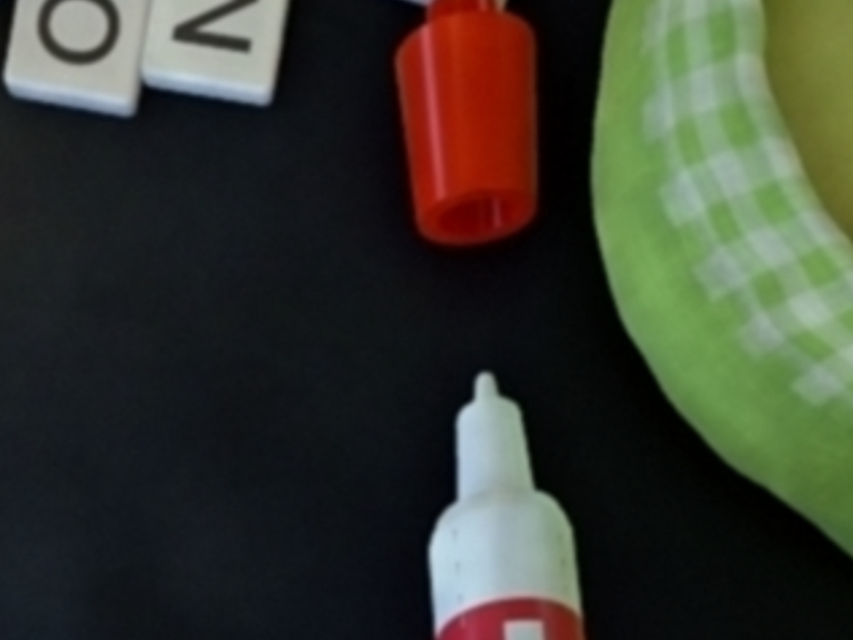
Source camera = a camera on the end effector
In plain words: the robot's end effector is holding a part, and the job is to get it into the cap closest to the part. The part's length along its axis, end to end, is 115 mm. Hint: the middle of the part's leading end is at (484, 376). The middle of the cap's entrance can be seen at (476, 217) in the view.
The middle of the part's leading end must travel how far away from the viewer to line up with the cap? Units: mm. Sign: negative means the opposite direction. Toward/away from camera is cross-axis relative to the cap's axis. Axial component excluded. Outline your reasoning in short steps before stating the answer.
Leading end at (484, 376), cap at (476, 217)
Gap along the axis ≈ 24.2 mm
Pushed straight in, it lands at (470, 188)
Its miss has a component of 30.6 px toward the viewer
Scale that way ≈ 3.5 px/mm
Offset = 30.6 / 3.5 = 8.7 mm
So: 8.7
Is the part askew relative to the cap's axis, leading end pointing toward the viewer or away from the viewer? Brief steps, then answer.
If it were straight, the part would be seen about 71° from end-on
It's seen about 52° from end-on
Its back end leans 71 - 52 = 19° toward the viewer, so its leading end points away from the viewer
So: away
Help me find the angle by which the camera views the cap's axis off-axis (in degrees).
66°
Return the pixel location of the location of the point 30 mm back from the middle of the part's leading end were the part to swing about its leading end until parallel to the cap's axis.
(501, 607)
